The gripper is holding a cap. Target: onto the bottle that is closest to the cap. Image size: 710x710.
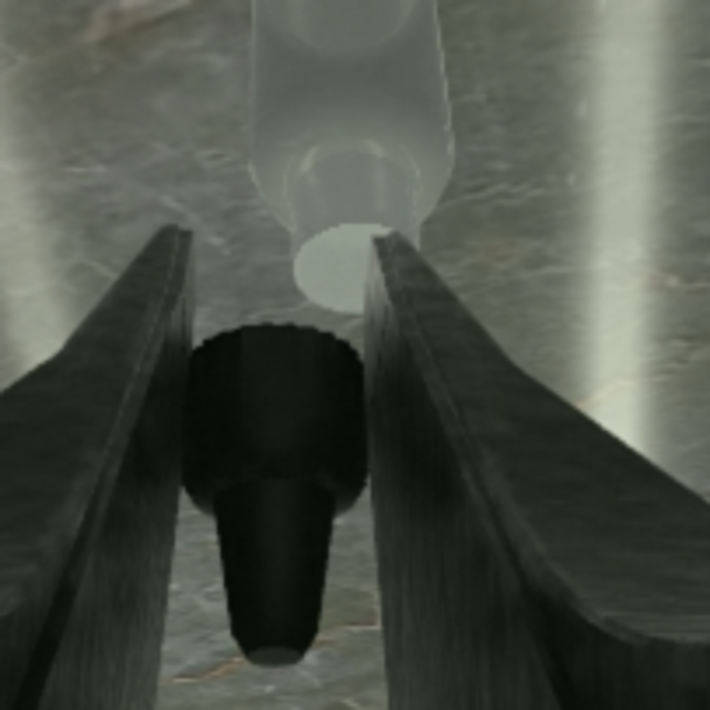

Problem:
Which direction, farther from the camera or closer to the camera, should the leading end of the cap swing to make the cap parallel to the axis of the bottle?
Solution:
farther
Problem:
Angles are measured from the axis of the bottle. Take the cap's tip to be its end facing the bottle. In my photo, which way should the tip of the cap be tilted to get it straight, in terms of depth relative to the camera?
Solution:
Away from the camera
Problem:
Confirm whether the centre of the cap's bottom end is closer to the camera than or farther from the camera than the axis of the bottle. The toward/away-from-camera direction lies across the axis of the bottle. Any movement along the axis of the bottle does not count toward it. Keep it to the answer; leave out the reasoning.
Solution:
closer
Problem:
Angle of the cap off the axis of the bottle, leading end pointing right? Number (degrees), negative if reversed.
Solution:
0
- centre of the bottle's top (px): (357, 269)
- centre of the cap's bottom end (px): (274, 367)
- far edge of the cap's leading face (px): (277, 408)
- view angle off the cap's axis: 61 degrees
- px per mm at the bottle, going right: 10.9
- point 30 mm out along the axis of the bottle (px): (370, 538)
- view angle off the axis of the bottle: 45 degrees
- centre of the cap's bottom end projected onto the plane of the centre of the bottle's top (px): (274, 259)
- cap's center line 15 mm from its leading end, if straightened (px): (274, 509)
